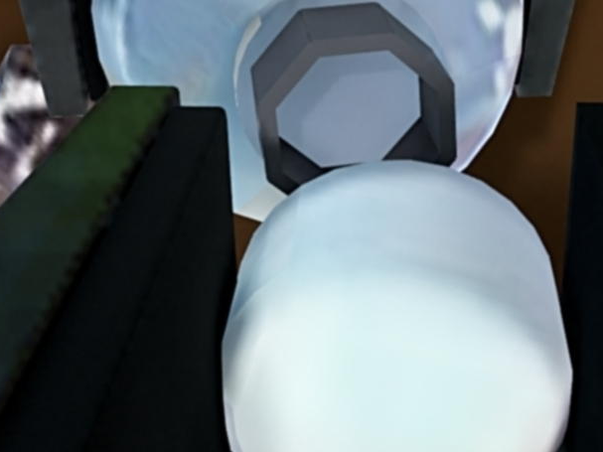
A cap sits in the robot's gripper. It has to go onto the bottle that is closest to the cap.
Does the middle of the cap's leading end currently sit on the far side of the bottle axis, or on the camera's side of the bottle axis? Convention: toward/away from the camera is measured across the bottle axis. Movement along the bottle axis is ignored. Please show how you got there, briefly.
Leading end at (396, 305), bottle at (360, 133)
Gap along the axis ≈ 20.3 mm
Pushed straight on, it lands at (355, 187)
Its miss has a component of 48.5 px away from the camera
Scale that way ≈ 11.14 px/mm
Offset = 48.5 / 11.14 = 4.4 mm
Final answer: Far side
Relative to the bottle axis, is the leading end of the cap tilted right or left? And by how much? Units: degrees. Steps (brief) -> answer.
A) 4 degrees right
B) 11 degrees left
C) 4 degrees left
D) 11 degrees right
Leading end at (396, 305)
10 mm back along its center line: (394, 389)
If it were straight, that would be at (424, 384)
The difference has a component of 30.0 px left
At about 16.21 px/mm, that's 30.0 / 16.21 = 1.9 mm
Its rear end leans asin(1.9 / 10) = 11° that way, so its leading end points right
Final answer: D
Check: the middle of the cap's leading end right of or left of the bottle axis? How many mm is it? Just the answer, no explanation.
1.9 mm left
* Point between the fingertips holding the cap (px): (395, 270)
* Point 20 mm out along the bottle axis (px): (403, 241)
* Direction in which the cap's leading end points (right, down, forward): [-0.01, -0.51, 0.86]
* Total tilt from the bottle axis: 11 degrees
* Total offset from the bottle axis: 4.8 mm
